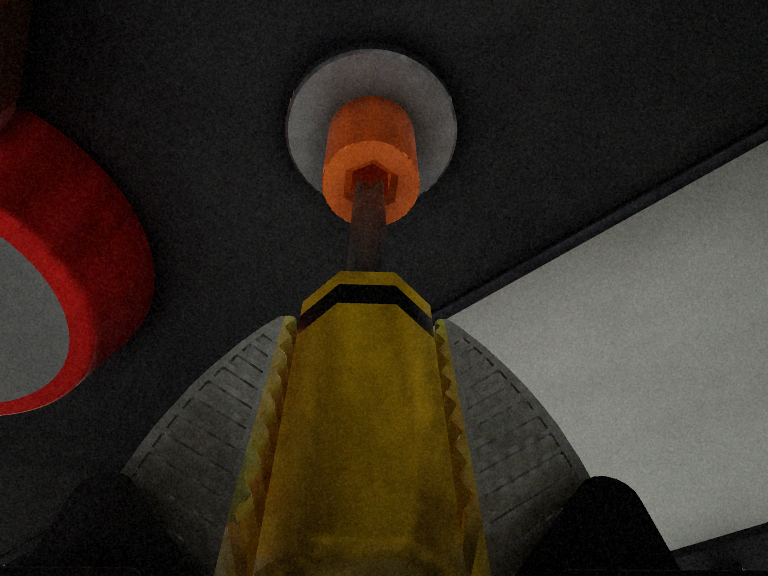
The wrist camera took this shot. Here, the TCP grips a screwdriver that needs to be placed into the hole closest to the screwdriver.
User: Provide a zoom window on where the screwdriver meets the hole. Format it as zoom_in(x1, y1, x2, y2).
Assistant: zoom_in(290, 140, 400, 250)
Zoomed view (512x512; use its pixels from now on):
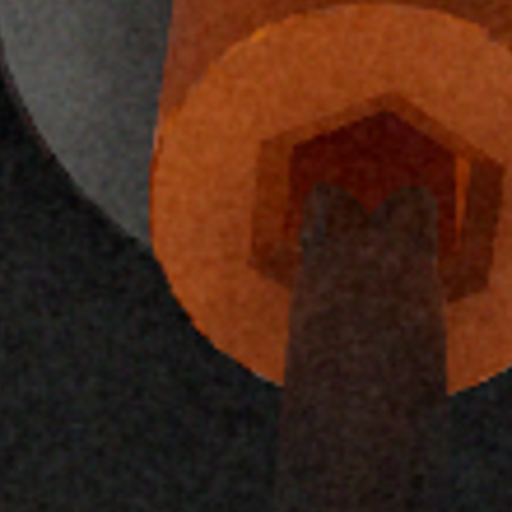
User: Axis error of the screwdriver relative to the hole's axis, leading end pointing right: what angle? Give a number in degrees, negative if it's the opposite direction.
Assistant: 0
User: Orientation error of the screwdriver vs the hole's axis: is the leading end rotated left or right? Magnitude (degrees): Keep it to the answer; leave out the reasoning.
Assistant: 0°
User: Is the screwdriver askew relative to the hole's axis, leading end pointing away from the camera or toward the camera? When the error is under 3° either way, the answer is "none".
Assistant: away
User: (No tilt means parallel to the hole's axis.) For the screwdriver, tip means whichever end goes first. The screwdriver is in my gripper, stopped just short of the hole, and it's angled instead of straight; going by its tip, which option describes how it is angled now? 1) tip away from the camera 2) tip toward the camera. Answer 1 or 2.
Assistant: 1
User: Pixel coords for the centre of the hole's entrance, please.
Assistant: (375, 216)
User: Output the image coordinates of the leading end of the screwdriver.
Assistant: (369, 233)
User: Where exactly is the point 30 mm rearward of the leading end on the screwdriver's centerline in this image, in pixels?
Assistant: (363, 463)
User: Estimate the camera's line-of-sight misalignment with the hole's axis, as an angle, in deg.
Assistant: 30°
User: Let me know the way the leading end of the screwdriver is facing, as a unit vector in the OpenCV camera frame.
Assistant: [-0.01, -0.53, 0.85]
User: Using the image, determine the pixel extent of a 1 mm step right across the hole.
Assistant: 16.3
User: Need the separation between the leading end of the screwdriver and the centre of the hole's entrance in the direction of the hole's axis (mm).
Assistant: 1.9 mm
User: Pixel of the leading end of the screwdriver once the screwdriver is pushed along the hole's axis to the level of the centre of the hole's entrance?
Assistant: (369, 218)
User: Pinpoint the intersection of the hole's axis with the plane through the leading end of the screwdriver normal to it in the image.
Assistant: (375, 232)
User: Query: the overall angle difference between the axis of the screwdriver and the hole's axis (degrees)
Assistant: 7°
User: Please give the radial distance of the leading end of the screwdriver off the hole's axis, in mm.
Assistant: 0.4 mm
